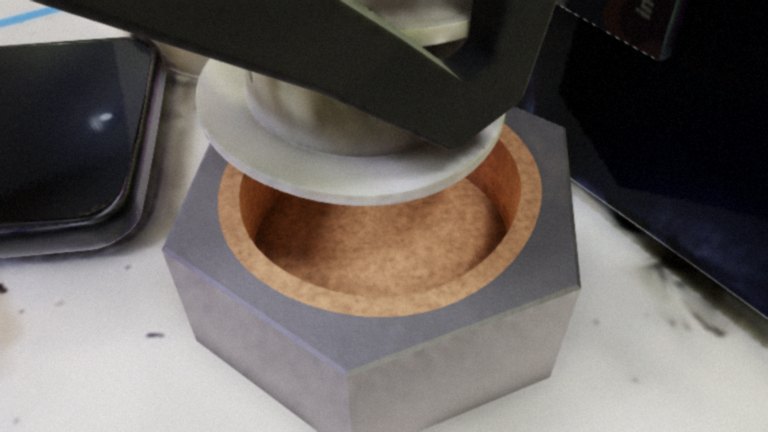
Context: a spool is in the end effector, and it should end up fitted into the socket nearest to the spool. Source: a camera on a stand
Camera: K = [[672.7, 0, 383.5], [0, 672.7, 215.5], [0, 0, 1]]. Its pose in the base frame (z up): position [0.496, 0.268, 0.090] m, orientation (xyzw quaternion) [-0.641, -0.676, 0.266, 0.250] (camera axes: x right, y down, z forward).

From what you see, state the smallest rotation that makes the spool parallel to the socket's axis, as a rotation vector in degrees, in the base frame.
[5, 2, 0]
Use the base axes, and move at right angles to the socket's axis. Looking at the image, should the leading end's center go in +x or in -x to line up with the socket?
+x
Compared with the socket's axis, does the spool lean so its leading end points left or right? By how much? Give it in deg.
5.0° left
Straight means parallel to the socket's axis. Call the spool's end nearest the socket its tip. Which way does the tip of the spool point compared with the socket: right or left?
Left
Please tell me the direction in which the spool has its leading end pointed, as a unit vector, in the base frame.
[0.03, -0.09, -1.00]
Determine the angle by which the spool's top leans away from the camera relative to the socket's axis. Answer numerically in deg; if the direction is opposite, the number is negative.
1.1
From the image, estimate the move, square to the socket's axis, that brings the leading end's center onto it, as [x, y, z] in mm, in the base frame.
[2.2, 5.0, 0.0]
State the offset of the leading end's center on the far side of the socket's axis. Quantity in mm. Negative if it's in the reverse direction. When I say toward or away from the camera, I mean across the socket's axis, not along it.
2.6
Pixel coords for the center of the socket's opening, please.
[380, 181]
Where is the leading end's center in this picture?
[354, 98]
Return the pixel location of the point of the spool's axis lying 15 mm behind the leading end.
[358, 28]
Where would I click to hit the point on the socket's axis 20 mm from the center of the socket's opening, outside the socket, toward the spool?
[380, 105]
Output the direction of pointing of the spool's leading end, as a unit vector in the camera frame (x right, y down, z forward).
[-0.08, 0.69, 0.72]
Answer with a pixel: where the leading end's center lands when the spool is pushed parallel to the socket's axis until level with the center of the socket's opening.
[357, 173]
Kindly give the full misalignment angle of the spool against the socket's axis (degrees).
5.1
